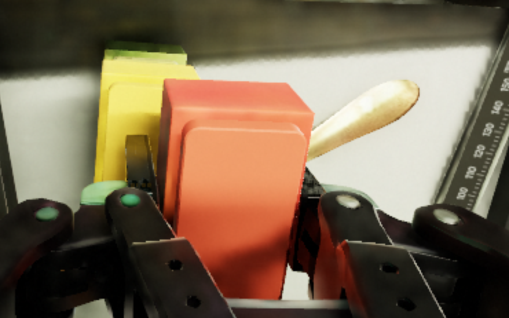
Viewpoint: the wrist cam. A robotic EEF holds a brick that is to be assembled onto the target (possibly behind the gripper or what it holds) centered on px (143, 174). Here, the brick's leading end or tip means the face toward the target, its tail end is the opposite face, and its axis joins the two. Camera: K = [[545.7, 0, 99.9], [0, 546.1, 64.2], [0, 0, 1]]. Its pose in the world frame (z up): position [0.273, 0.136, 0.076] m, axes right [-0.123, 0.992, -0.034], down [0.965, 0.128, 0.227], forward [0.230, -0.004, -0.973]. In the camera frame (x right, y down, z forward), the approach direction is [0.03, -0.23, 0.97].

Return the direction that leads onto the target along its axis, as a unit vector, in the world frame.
[0.00, 0.00, -1.00]
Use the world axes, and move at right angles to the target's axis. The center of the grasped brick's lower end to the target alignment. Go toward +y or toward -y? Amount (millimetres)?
16.6 mm -y
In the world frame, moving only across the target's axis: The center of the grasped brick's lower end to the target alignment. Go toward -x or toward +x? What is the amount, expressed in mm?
9.7 mm +x
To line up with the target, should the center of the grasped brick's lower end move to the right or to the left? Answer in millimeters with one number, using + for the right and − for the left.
-19.0
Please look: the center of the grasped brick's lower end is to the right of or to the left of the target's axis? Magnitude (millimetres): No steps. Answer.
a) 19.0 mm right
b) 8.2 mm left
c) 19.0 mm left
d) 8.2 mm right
a
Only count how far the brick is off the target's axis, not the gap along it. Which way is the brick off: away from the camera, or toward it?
toward
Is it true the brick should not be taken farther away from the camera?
No
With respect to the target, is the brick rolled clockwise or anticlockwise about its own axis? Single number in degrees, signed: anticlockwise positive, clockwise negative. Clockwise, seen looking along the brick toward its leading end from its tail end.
1.6
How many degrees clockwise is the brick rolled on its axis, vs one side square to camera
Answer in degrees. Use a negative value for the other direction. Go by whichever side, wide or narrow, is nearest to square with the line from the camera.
21.8
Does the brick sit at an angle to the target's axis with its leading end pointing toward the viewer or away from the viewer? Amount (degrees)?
5.9 degrees toward
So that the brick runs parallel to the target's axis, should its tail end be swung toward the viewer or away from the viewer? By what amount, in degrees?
5.9 degrees toward
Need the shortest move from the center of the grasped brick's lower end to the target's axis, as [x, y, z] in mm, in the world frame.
[9.7, -16.6, 0.0]
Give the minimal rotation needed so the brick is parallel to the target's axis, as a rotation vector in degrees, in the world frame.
[2, -6, 0]
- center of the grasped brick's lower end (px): [213, 188]
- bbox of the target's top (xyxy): [95, 83, 196, 258]
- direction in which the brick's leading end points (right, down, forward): [0.02, -0.33, 0.95]
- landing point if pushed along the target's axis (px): [199, 153]
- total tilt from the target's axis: 5.9 degrees
